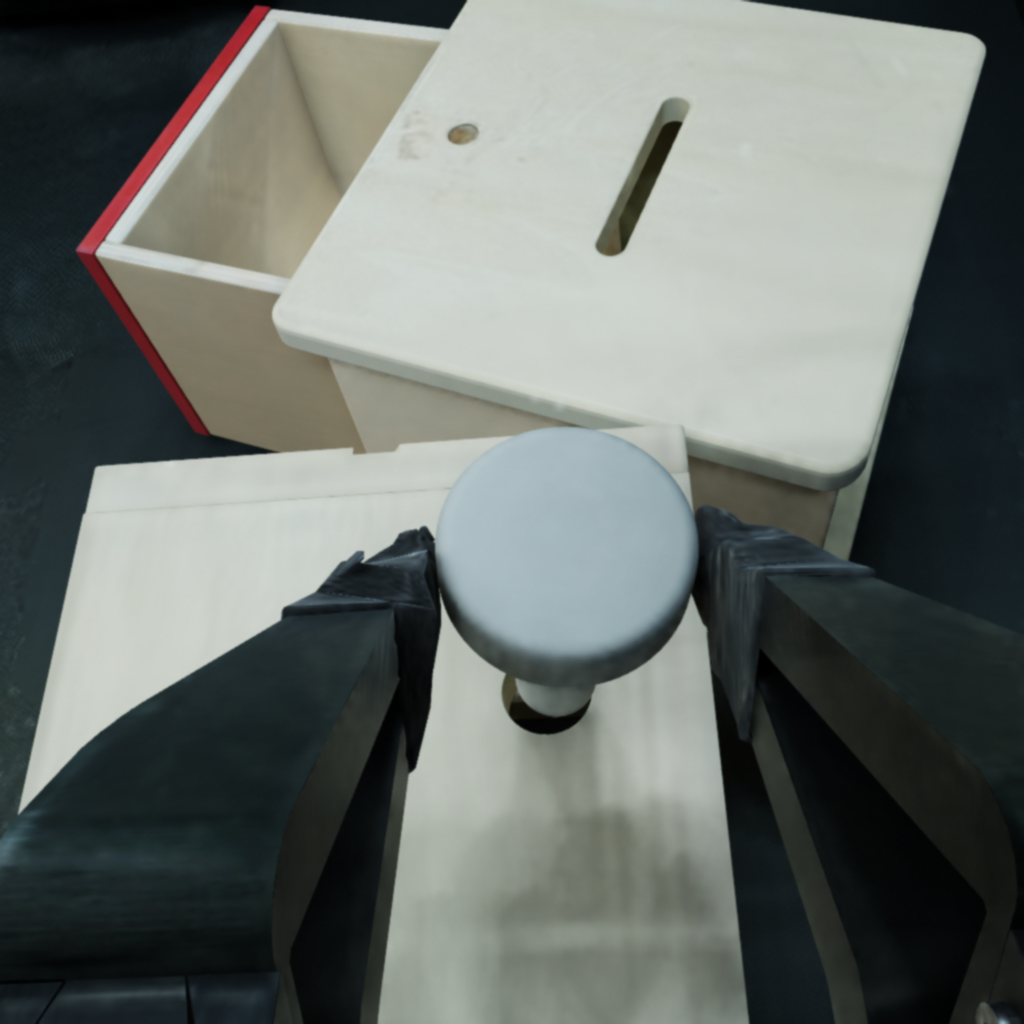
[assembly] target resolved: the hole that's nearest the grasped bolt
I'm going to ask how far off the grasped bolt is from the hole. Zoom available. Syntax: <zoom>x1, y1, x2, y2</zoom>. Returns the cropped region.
<zoom>420, 470, 760, 810</zoom>
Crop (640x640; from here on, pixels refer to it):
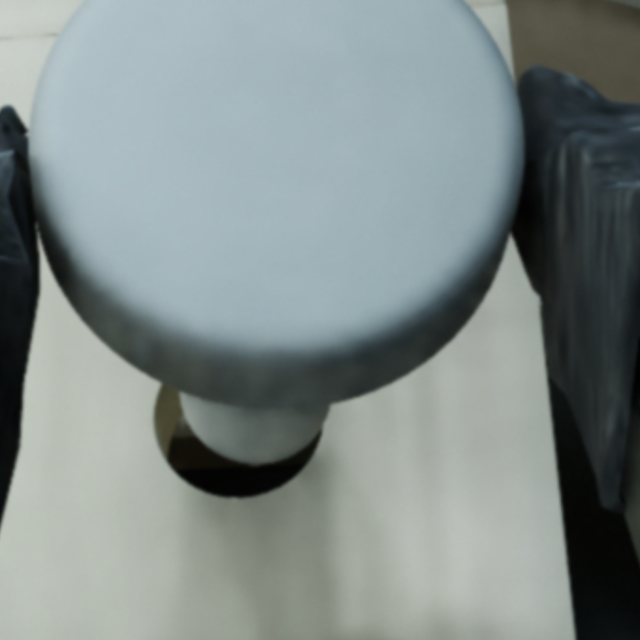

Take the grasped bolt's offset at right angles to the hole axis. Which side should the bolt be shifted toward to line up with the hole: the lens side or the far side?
the far side

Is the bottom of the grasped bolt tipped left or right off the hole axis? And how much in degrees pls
5° left

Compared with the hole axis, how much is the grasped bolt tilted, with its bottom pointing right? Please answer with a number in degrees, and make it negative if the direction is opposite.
-5
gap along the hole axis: 11.0 mm
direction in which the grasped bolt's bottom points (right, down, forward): [0.01, 0.46, 0.89]
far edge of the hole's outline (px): (221,337)
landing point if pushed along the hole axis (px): (264,435)

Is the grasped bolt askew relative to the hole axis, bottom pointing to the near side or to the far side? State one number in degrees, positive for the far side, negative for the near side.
4

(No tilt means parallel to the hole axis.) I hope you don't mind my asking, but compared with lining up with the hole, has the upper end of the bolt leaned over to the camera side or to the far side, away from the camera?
Camera side
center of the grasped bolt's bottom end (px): (255,391)

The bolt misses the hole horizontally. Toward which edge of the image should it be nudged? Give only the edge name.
left

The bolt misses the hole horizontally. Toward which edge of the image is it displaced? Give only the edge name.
right
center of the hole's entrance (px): (238,415)
